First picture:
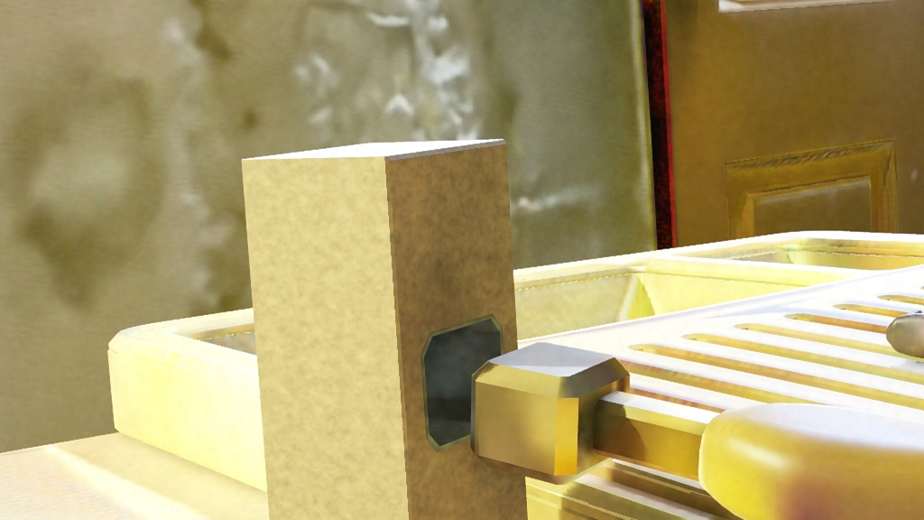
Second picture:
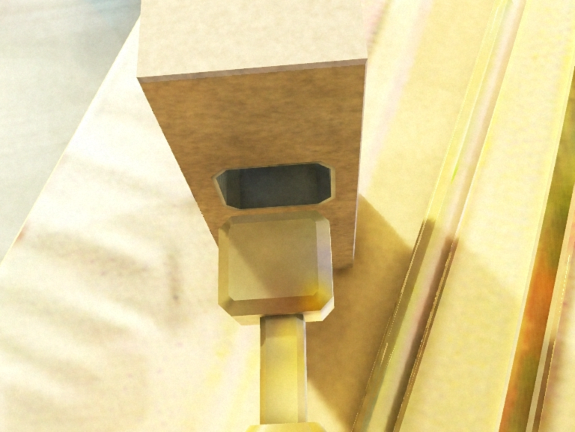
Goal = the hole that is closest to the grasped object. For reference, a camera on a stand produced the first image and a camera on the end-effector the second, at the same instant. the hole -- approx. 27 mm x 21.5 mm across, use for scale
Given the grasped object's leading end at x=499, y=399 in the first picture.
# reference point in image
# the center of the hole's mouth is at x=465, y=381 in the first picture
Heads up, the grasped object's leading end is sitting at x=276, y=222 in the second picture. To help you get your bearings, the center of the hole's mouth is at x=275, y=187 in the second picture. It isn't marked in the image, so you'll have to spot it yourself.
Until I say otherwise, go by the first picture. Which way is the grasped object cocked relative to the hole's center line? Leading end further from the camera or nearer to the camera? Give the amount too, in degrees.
1° nearer
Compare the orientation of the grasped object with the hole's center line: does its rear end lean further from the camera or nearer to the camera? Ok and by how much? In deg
1° further
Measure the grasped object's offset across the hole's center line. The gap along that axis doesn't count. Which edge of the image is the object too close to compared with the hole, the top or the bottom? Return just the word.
bottom
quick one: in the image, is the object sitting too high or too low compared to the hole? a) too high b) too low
b
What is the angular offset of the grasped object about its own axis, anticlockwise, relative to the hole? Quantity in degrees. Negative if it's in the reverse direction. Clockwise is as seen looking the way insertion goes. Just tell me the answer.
1
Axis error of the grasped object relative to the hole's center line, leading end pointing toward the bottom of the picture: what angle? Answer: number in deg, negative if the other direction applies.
-6
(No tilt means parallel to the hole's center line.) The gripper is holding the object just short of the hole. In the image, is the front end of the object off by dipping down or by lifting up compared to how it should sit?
up
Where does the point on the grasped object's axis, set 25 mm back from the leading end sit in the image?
x=613, y=422
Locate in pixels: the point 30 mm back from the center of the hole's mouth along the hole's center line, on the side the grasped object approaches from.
x=600, y=390
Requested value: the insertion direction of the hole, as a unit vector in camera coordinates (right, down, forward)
[-0.83, -0.02, 0.55]
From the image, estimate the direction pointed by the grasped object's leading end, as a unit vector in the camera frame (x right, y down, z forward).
[-0.83, -0.12, 0.54]
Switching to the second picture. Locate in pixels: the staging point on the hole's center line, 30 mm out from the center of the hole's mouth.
x=280, y=307
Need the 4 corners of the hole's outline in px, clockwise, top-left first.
x=213, y=170, x=330, y=162, x=331, y=202, x=228, y=210
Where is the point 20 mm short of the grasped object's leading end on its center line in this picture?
x=279, y=303
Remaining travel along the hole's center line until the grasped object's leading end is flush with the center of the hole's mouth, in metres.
0.008 m
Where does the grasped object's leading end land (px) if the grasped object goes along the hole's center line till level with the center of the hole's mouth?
x=275, y=193
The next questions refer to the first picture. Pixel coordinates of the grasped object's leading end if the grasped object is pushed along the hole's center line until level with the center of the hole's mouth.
x=465, y=397
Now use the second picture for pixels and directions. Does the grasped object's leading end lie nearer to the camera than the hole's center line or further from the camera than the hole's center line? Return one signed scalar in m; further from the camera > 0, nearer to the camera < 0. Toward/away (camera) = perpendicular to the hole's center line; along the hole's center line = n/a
0.003
